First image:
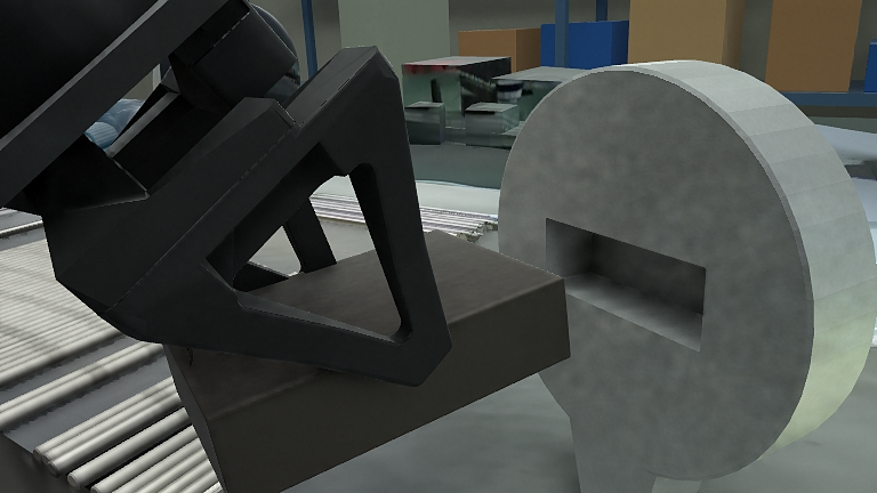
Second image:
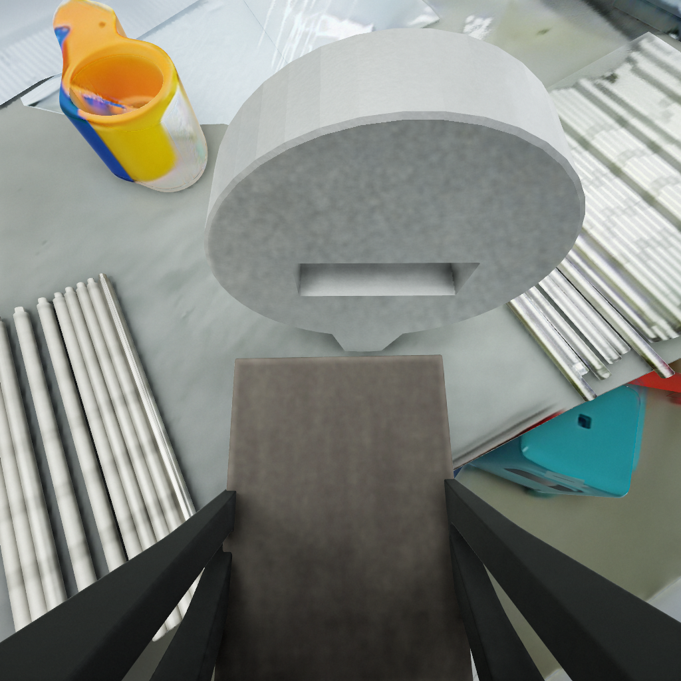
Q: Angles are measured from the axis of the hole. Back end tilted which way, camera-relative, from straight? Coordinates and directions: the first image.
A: Away from the camera.
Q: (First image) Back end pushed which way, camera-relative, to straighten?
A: Toward the camera.
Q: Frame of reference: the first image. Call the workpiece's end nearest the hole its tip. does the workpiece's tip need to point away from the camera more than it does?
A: yes
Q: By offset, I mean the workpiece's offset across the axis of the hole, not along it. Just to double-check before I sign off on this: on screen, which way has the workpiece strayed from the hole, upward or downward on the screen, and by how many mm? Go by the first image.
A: Upward, 7 mm
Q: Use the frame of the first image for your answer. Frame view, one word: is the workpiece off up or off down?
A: up
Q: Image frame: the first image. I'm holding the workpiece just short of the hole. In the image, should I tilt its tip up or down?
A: Down
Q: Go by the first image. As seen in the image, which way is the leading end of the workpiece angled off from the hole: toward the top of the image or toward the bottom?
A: top
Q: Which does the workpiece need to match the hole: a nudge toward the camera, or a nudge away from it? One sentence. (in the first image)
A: It needs a nudge toward the camera.
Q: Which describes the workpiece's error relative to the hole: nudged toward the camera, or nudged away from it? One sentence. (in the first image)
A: It's nudged away from the camera.
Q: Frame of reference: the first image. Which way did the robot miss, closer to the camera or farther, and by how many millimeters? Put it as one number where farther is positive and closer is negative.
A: +16 mm
